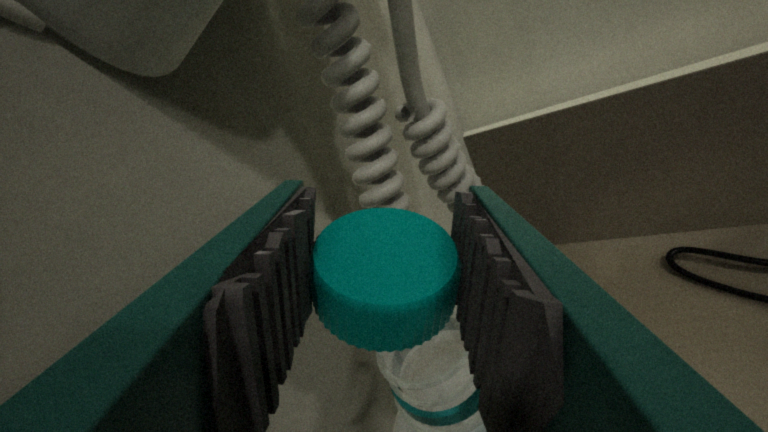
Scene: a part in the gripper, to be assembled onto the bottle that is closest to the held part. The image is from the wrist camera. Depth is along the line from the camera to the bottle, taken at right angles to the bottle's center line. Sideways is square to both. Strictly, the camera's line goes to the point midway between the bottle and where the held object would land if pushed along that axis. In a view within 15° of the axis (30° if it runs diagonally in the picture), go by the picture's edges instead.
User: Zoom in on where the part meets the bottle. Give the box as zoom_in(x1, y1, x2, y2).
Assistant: zoom_in(260, 92, 600, 432)
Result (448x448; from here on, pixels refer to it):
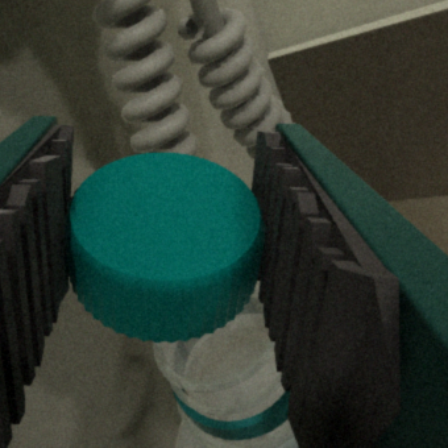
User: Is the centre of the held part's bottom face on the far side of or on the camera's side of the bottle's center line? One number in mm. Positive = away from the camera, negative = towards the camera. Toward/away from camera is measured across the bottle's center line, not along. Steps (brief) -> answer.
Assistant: Leading end at (163,258), bottle at (214,321)
Gap along the axis ≈ 21.9 mm
Pushed straight on, it lands at (211,336)
Its miss has a component of 10.4 px towards the camera
Scale that way ≈ 4.01 px/mm
Offset = 10.4 / 4.01 = 2.6 mm
Final answer: -2.6
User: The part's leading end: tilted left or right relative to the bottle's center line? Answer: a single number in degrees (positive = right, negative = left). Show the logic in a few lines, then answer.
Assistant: Leading end at (163,258)
10 mm back along its center line: (165,215)
If it were straight, that would be at (137,216)
The difference has a component of 24.1 px right
At about 6.28 px/mm, that's 24.1 / 6.28 = 3.8 mm
Its top leans asin(3.8 / 10) = 22° that way, so its leading end points left
Final answer: -22
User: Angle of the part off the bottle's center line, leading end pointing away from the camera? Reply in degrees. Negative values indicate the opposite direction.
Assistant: 15
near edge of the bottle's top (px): (248,375)
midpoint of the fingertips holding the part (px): (164,186)
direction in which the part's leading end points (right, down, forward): [-0.03, 0.81, 0.59]
